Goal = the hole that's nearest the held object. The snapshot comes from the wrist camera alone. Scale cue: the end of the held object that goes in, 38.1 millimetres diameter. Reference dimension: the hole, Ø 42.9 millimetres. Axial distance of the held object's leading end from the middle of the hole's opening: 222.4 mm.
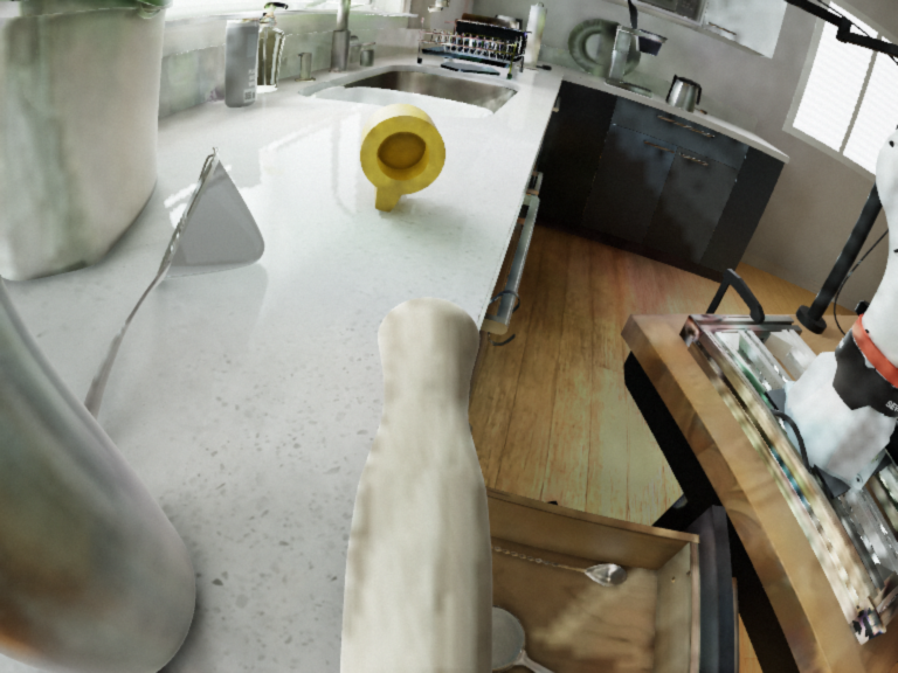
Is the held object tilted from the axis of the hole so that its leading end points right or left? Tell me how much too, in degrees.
Right, 10°
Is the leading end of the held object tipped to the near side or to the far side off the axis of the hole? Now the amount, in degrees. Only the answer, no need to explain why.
Near side, 3°
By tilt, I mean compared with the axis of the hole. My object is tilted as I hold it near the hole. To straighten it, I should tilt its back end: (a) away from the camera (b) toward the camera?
b
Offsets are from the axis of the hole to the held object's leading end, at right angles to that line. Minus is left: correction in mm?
5.4 mm
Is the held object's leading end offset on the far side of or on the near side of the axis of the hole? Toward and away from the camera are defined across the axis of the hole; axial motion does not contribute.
Near side
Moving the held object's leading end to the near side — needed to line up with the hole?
No
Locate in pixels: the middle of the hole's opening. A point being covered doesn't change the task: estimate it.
(403, 156)
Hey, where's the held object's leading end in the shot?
(429, 328)
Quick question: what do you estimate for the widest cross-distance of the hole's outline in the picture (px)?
53 px
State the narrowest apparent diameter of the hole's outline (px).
49 px
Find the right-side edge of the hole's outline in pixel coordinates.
(429, 151)
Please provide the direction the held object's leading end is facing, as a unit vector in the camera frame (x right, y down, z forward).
[0.00, -0.73, 0.69]
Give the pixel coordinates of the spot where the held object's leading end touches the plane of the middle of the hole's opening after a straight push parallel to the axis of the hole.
(394, 148)
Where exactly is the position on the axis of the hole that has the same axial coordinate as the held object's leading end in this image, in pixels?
(446, 341)
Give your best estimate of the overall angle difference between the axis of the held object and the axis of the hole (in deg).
10°
